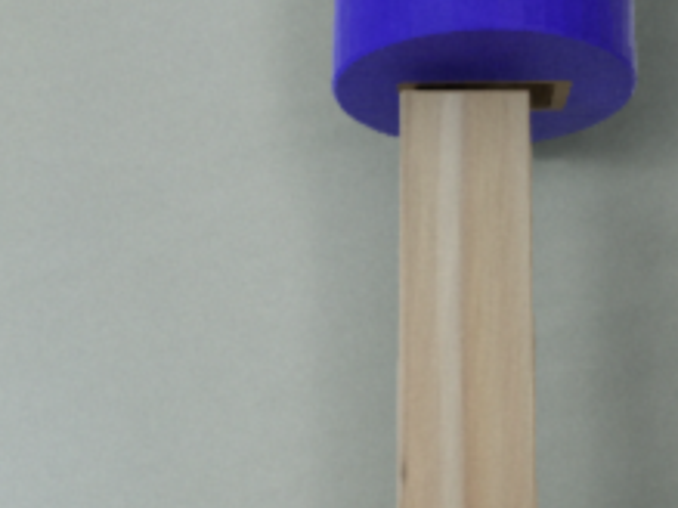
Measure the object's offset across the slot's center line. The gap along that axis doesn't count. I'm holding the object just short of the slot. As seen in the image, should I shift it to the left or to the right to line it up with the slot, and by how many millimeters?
To the right, 2.6 mm

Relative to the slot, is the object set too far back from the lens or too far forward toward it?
Too far forward toward the lens, 6.4 mm.

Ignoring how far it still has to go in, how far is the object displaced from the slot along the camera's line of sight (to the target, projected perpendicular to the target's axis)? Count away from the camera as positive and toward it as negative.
-6.4 mm
